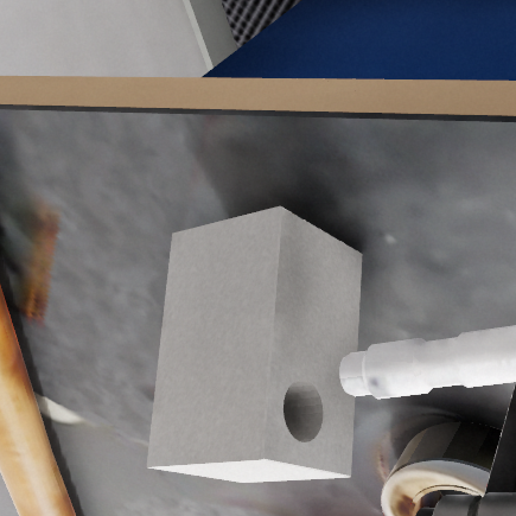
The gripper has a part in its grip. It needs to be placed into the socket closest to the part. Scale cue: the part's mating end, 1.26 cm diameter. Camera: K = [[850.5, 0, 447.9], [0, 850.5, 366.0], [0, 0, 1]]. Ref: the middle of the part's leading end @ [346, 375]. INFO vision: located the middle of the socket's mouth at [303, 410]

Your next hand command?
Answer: Tilt the part's back end 10 degrees nearer to the camera, pivoting on its leading end. Shift the part 7.2 mm toward the bottom of the picture. Then guide it straight in.
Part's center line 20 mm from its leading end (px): [426, 365]
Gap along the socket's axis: 14.3 mm
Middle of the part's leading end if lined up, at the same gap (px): [351, 406]
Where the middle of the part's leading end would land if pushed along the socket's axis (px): [298, 381]
